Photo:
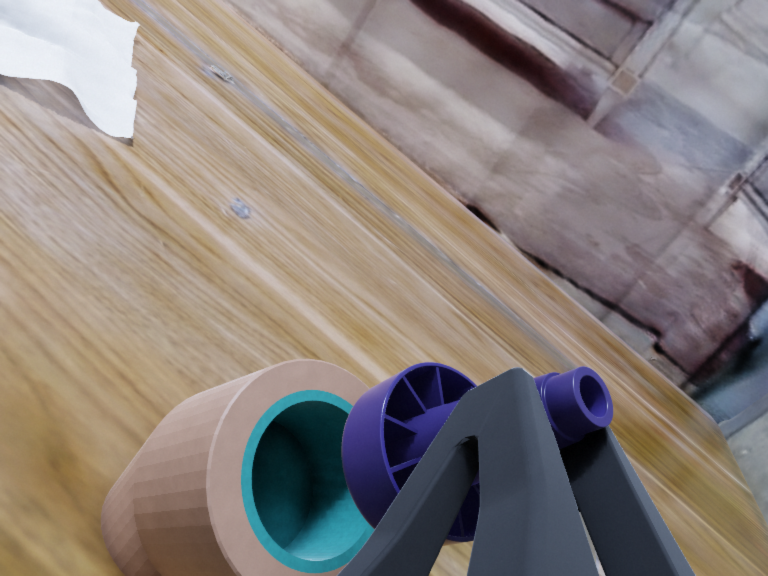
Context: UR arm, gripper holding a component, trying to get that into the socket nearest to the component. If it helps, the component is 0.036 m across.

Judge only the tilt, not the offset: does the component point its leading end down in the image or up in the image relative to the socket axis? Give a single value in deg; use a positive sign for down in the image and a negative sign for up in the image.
+7

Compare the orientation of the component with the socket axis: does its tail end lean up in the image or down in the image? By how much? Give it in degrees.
up, 7°

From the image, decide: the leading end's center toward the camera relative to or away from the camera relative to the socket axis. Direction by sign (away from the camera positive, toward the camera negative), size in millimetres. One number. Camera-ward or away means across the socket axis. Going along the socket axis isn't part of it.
-0.6

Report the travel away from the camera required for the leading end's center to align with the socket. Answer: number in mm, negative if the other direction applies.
+0.6

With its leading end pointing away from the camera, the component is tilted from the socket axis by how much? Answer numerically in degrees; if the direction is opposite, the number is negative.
+1

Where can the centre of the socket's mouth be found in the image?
(319, 477)

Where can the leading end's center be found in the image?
(402, 464)

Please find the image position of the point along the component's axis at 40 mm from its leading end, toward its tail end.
(547, 412)

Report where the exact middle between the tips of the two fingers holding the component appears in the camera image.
(533, 405)

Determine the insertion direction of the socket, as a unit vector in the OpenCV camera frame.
[-0.66, 0.28, 0.70]

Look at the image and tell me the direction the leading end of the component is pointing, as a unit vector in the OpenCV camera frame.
[-0.62, 0.41, 0.67]

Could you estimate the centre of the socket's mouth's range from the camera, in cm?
17.2 cm

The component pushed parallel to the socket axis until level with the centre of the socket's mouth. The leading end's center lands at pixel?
(317, 476)

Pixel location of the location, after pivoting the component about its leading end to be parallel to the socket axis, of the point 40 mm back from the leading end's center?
(558, 442)

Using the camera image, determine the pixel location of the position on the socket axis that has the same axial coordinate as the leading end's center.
(404, 465)
